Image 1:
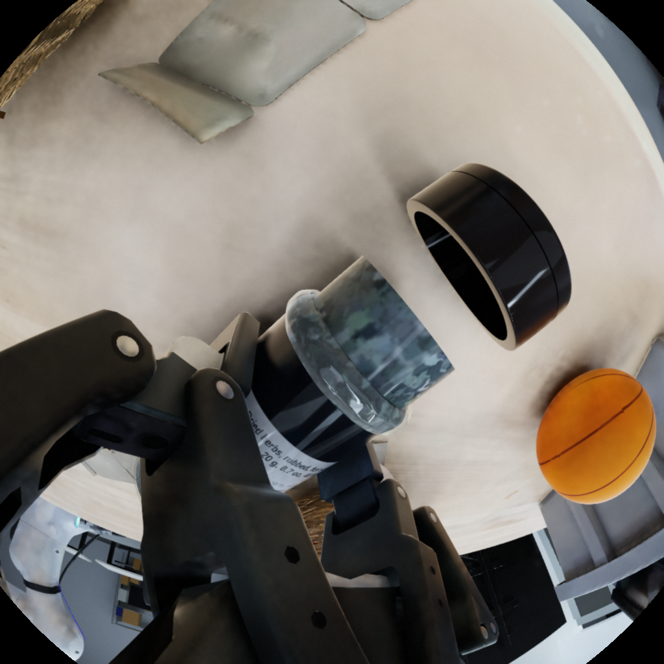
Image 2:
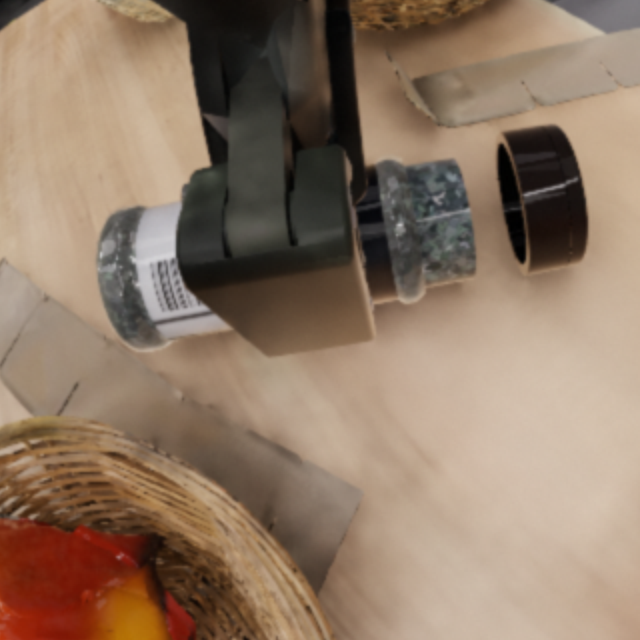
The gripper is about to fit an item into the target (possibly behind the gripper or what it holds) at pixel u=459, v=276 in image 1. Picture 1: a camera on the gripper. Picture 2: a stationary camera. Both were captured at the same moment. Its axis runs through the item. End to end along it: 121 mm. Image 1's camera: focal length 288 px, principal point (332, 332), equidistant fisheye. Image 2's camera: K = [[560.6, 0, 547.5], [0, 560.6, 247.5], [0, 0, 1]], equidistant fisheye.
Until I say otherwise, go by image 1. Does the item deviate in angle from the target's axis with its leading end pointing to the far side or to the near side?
Far side
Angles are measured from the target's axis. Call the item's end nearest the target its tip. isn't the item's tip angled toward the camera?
no
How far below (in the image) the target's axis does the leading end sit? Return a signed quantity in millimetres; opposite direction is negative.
0
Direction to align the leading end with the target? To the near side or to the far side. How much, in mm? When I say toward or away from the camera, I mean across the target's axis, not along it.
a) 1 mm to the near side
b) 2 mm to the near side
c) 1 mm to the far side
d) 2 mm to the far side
b
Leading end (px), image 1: (409, 312)
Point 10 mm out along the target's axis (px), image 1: (431, 296)
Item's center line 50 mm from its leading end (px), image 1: (284, 411)
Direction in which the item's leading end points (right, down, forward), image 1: [0.75, -0.63, -0.22]
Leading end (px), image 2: (461, 218)
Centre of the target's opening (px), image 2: (510, 204)
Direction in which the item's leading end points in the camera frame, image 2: [0.94, -0.18, 0.29]
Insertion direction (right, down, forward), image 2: [0.96, -0.19, 0.20]
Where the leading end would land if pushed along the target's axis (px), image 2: (511, 209)
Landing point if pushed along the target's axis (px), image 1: (459, 277)
